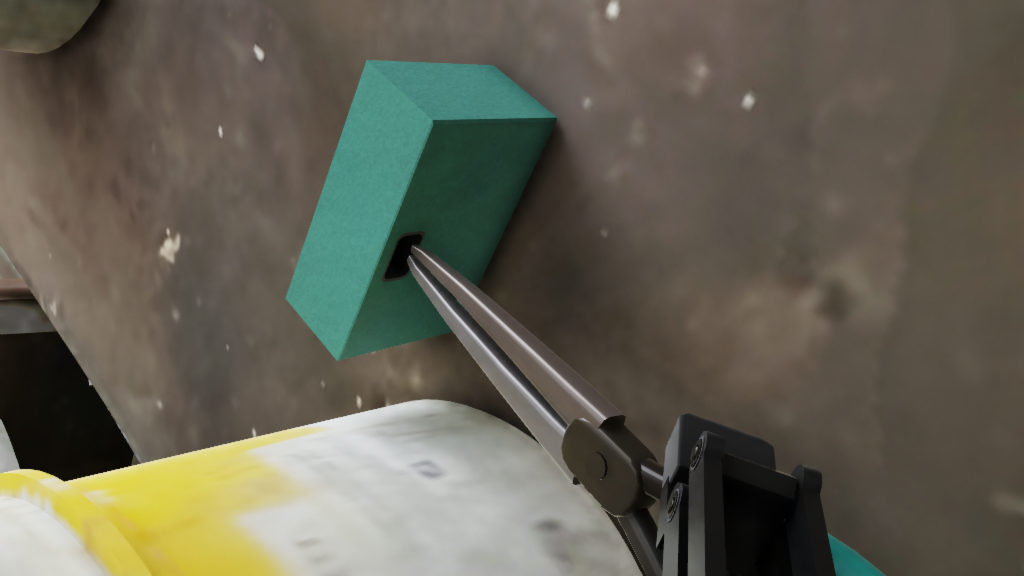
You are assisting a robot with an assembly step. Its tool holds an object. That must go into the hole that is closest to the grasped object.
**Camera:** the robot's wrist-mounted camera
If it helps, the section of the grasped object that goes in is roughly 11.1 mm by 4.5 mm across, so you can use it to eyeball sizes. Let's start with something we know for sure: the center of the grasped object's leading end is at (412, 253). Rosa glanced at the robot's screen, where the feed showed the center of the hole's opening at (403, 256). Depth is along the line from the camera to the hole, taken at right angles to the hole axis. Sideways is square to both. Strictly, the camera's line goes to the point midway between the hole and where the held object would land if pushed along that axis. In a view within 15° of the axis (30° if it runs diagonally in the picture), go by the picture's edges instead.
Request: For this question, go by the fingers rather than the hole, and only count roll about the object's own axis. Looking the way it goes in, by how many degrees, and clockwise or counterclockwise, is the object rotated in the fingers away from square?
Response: It's rotated 5° clockwise away from square.
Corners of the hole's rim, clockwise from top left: (400, 236), (424, 233), (406, 275), (382, 280)
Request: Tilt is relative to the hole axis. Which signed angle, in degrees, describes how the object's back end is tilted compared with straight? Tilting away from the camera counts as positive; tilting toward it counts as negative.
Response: -11°
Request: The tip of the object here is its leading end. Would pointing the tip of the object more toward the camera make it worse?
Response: No
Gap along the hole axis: 5 mm
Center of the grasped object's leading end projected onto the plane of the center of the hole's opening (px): (402, 242)
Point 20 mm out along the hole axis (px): (446, 302)
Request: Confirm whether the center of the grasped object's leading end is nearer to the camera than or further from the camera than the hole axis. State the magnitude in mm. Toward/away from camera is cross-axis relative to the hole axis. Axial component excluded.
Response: Nearer, 5 mm
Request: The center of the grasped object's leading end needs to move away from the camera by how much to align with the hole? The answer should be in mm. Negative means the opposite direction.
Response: 5
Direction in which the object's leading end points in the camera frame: [-0.56, -0.54, 0.62]
